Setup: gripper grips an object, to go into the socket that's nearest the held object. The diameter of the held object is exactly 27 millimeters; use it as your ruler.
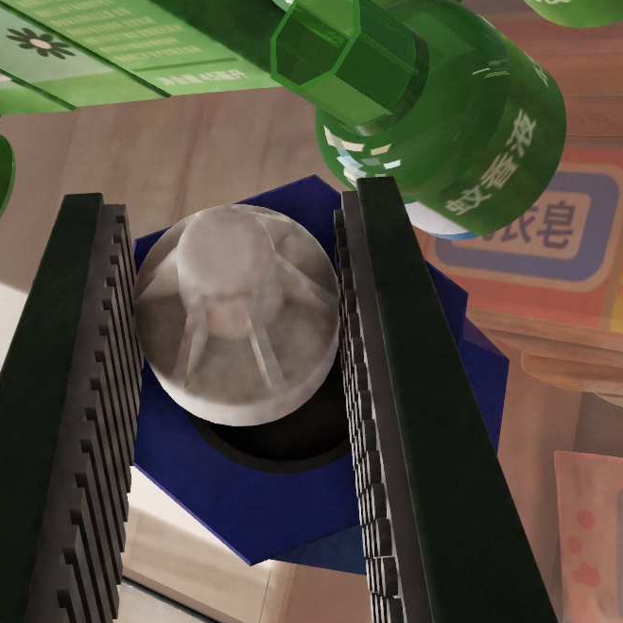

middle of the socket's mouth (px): [284, 361]
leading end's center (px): [242, 329]
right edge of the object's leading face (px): [339, 328]
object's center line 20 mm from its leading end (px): [234, 294]
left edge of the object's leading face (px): [144, 329]
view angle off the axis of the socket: 8 degrees
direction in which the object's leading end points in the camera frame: [0.02, 0.28, 0.96]
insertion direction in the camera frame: [0.02, 0.23, 0.97]
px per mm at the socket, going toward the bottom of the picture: 6.9
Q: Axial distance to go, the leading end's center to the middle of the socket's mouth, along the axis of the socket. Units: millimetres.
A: Unclear when looking along the axis: probably 1 to 18 mm. A side view would help.
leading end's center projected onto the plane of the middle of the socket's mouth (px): [243, 335]
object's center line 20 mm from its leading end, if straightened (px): [235, 301]
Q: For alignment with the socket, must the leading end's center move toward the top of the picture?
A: no
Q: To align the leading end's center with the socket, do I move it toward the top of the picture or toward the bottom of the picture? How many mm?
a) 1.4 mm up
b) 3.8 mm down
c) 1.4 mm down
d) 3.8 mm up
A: b
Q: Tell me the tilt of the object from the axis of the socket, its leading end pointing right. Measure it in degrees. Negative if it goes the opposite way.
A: 0
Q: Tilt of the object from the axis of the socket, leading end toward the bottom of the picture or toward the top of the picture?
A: down
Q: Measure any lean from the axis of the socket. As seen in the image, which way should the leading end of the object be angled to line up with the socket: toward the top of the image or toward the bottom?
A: top
